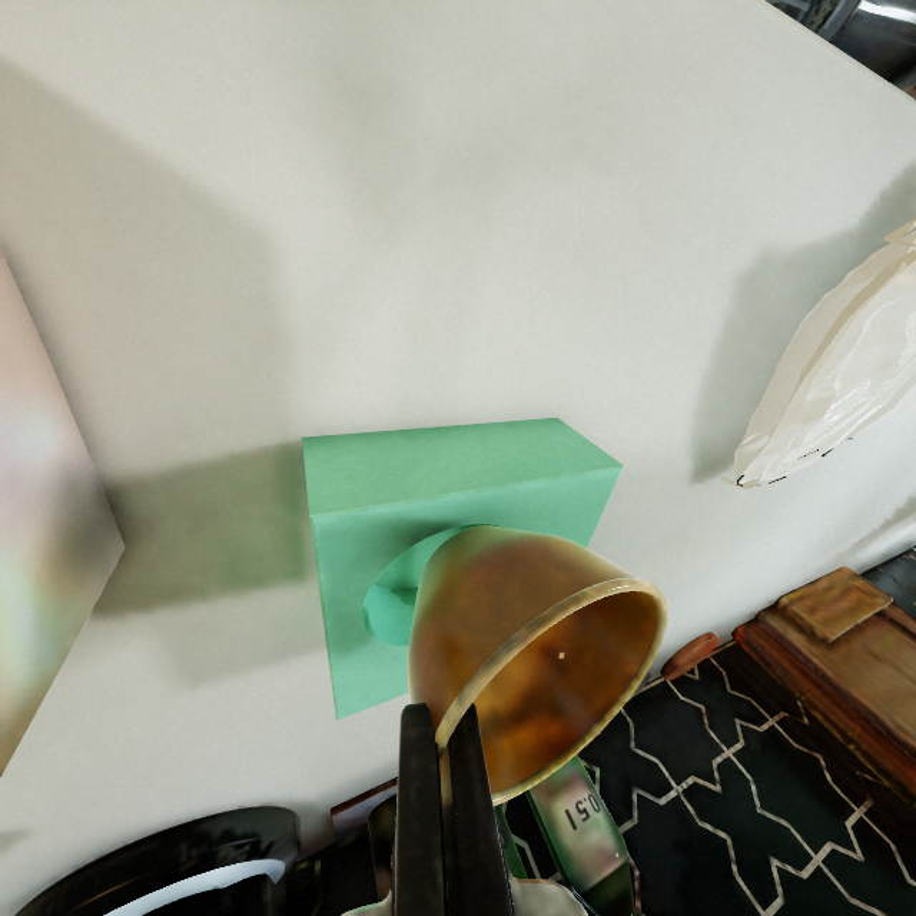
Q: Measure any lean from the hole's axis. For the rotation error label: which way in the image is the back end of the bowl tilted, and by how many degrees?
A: Right, 6.7°
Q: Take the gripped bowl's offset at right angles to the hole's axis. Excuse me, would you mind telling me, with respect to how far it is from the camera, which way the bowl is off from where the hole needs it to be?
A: Too near the camera
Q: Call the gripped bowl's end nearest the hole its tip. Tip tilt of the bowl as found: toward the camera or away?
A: As found, the tip is tilted 5.6° away from the camera.
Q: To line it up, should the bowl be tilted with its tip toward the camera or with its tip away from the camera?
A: Tilt it 5.6° with its tip toward the camera.
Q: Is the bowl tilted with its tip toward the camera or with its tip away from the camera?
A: It's tilted 5.6° with its tip away from the camera.
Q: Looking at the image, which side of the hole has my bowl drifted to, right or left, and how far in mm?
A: Right, 8.8 mm
